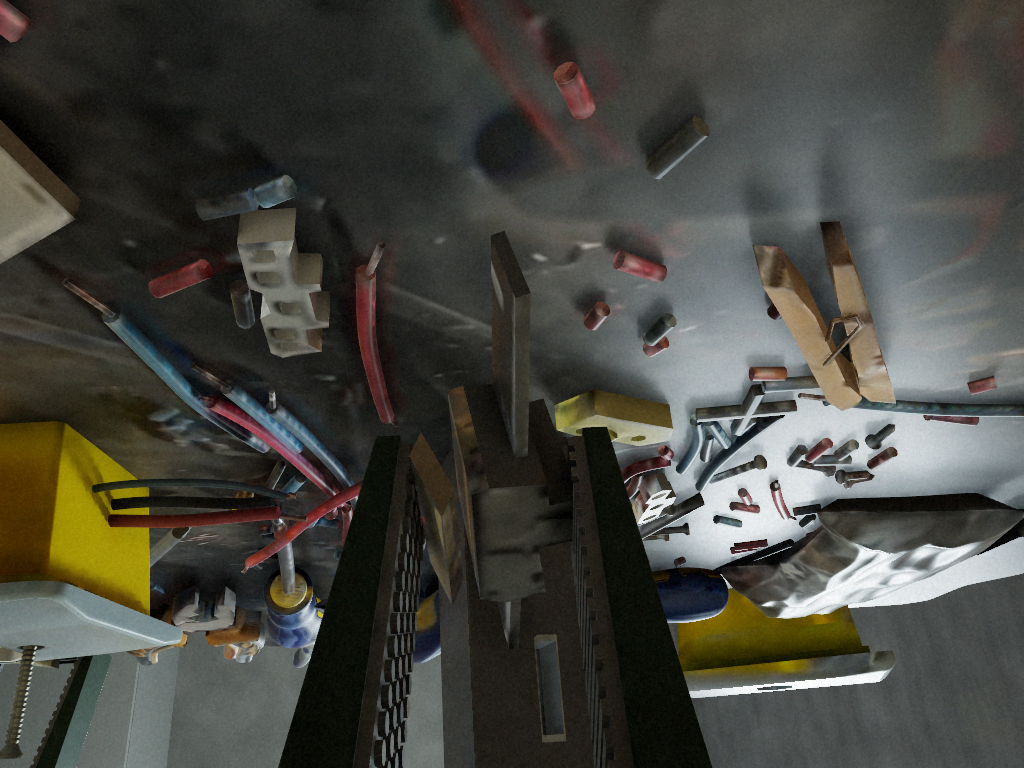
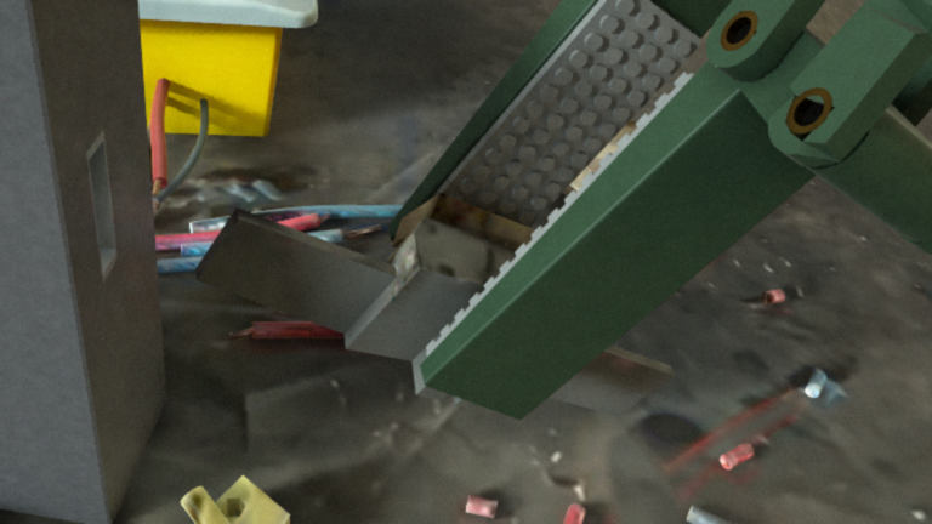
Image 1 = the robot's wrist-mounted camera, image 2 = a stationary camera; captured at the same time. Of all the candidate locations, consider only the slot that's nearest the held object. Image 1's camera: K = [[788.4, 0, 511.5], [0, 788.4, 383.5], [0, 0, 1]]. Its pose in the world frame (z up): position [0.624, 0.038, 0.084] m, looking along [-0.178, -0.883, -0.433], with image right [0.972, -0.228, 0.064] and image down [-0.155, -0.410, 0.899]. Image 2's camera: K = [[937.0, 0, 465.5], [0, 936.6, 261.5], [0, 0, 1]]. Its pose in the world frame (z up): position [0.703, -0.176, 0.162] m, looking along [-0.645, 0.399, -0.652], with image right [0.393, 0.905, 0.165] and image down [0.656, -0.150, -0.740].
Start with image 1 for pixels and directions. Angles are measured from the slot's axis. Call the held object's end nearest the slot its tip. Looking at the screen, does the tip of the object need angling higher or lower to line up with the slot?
Higher
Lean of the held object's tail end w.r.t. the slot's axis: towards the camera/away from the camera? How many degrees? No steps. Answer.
4° towards
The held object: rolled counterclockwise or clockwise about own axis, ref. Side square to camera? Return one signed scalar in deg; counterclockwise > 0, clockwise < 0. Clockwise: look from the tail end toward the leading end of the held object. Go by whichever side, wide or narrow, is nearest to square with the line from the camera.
11
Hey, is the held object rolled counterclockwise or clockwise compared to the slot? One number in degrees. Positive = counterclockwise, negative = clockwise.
5
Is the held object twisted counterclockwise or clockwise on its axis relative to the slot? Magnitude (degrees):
5° counterclockwise
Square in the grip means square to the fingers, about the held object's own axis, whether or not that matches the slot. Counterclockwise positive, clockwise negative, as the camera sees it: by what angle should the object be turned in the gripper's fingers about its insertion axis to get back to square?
-11°
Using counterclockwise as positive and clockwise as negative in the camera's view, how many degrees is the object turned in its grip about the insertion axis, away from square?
+11°
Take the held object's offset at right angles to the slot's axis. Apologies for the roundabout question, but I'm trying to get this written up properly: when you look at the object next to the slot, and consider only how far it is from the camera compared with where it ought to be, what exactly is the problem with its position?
It's too close to the camera
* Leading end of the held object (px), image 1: (505, 614)
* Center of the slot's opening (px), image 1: (549, 686)
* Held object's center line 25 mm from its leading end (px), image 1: (504, 550)
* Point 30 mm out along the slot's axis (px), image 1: (592, 672)
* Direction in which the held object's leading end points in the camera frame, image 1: [0.01, 0.75, 0.66]
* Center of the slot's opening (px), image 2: (103, 209)
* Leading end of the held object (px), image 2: (214, 244)
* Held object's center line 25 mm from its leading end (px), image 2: (343, 287)
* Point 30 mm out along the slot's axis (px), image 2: (302, 246)
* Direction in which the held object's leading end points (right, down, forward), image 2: [-0.83, -0.31, -0.46]
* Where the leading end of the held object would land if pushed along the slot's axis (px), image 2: (141, 231)
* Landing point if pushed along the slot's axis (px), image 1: (492, 623)
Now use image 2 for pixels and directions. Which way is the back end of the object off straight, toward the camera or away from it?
Away from the camera, by 26°.
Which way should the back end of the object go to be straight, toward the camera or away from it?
Toward the camera, by 26°.
